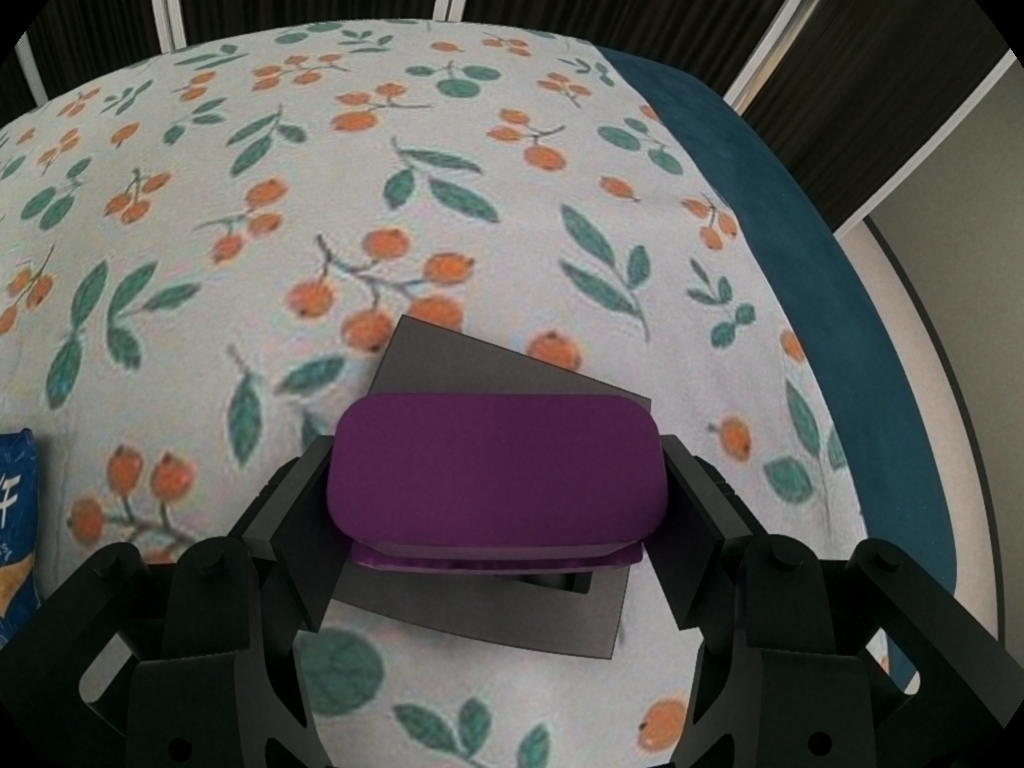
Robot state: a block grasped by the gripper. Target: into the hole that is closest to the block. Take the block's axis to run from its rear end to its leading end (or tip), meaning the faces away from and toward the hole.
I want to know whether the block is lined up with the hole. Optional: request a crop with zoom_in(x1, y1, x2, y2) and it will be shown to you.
zoom_in(270, 250, 680, 660)
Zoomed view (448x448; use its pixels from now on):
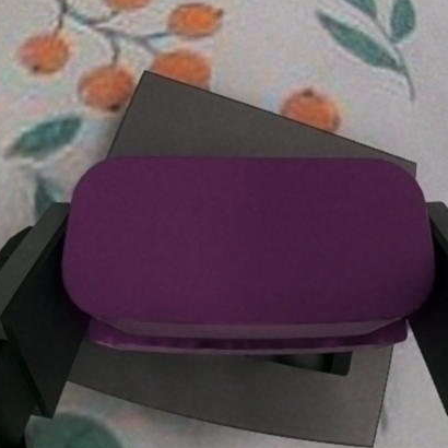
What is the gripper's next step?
Swing the block's rear end 12° right and 5° down in the image, pivoting on its leading end. Twist it 14° clockwise, as seen from its rear end. Move the block 0.20 cm right and 0.09 cm up in the image. Then push it straight in.
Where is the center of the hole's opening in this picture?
[246, 289]
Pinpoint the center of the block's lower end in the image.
[247, 288]
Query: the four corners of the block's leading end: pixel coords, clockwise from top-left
[123, 223], [371, 224], [382, 348], [113, 348]
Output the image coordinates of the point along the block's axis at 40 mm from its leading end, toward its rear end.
[249, 237]
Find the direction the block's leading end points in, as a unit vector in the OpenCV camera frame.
[-0.04, 0.49, 0.87]
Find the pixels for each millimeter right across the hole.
3.7
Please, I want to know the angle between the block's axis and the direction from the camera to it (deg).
11°
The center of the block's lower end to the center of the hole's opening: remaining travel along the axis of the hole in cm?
Can't tell exactly when looking along the axis: about 0.60 to 1.90 cm. A side view would help.
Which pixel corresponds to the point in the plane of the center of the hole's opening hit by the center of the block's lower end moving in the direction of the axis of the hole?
[239, 292]
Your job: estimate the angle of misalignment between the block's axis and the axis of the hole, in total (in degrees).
13°
